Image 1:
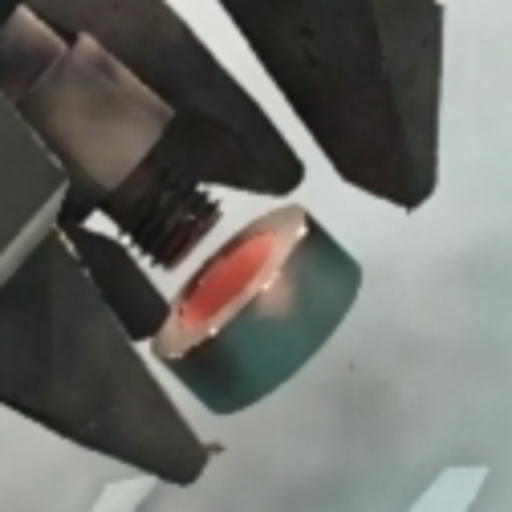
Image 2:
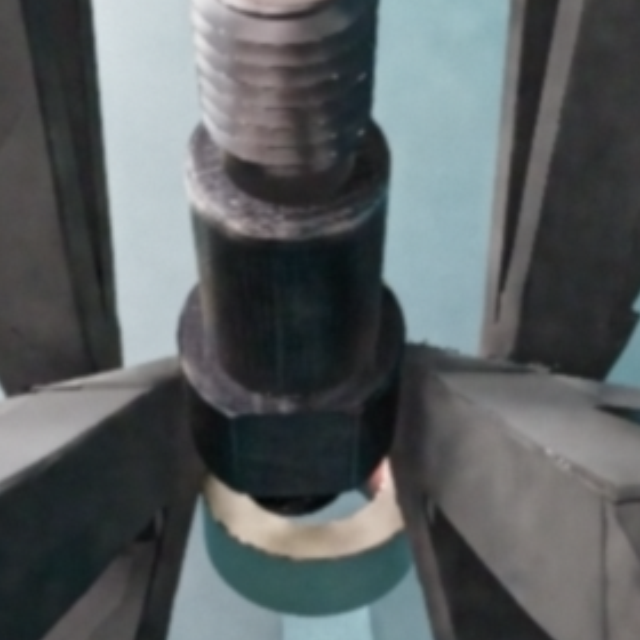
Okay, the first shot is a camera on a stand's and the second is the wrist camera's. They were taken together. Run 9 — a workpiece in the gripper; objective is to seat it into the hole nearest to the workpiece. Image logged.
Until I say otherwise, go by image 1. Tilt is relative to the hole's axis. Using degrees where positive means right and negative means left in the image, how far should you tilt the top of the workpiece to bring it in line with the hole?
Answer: 4°
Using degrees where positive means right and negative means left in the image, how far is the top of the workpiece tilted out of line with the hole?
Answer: -4°
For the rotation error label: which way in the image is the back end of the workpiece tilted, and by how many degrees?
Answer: Left, 4°
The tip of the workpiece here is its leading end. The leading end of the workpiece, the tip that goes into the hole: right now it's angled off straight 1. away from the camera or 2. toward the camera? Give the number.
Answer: 2
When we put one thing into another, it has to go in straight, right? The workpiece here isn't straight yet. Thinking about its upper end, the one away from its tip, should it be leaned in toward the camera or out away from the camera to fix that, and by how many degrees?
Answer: In toward the camera, 13 degrees.
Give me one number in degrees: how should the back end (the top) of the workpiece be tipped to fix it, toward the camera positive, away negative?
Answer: +13°
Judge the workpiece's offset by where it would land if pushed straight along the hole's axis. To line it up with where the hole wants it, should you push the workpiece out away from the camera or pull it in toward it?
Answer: Pull in
